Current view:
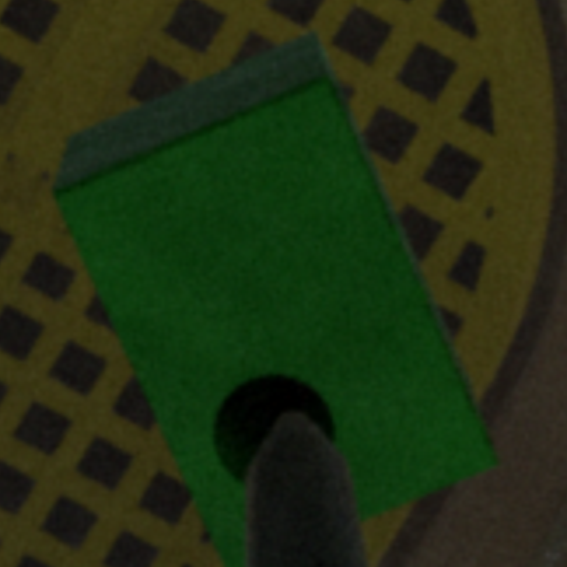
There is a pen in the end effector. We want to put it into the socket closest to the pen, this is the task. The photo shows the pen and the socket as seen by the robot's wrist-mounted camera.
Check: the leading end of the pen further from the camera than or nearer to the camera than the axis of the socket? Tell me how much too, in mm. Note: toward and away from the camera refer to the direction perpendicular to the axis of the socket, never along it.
Nearer, 3.3 mm
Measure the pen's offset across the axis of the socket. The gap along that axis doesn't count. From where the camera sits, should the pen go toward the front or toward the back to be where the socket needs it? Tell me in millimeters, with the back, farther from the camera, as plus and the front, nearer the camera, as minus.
+3.3 mm
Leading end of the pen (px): (293, 423)
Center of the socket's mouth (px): (273, 433)
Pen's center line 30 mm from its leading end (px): (302, 529)
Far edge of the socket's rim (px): (278, 491)
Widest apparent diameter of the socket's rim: 122 px
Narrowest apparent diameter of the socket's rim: 116 px
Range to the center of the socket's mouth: 25.7 cm
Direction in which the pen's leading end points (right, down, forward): [0.03, -0.15, 0.99]
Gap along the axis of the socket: 6.5 mm
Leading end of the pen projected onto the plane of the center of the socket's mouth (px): (291, 403)
